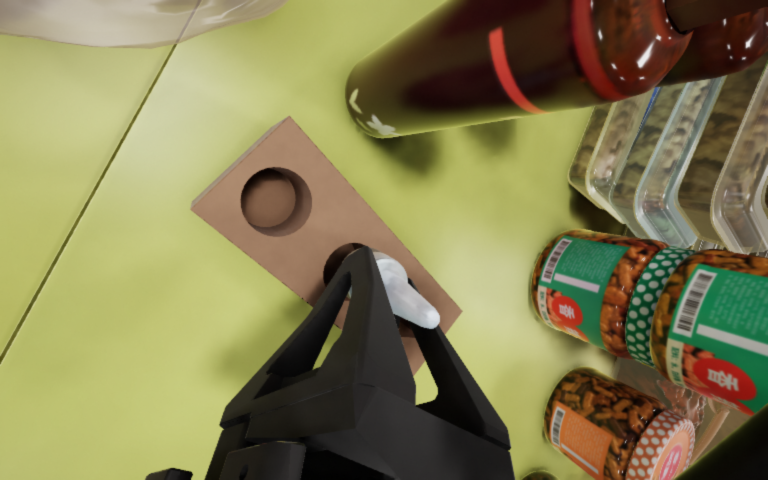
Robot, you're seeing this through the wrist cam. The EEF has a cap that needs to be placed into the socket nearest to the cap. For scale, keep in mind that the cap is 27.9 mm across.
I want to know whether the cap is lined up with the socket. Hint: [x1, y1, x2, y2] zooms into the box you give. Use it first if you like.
[250, 180, 440, 370]
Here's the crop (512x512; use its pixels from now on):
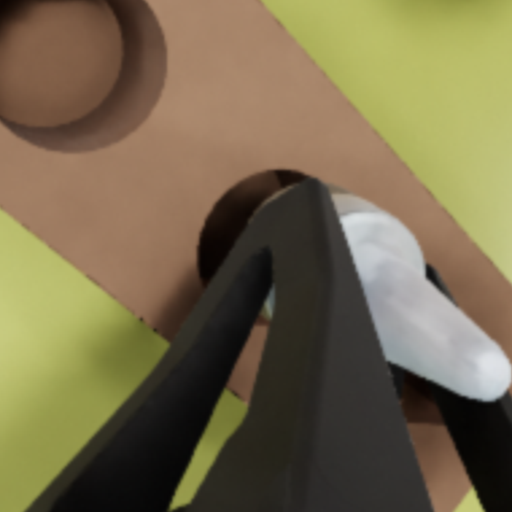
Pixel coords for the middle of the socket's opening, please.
(274, 248)
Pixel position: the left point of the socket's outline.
(197, 260)
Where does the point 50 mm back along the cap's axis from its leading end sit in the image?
(457, 356)
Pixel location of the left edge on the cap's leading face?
(235, 264)
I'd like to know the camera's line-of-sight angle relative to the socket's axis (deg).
28°
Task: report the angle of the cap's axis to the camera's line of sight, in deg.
31°
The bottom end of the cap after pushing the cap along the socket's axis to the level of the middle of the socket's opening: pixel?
(281, 237)
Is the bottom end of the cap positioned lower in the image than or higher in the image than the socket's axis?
higher
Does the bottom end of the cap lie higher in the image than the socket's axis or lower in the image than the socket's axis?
higher
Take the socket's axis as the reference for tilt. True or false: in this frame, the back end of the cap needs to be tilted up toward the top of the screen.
True
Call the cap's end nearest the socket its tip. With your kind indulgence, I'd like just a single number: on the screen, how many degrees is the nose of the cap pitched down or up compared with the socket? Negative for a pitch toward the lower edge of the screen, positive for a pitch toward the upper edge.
+2°
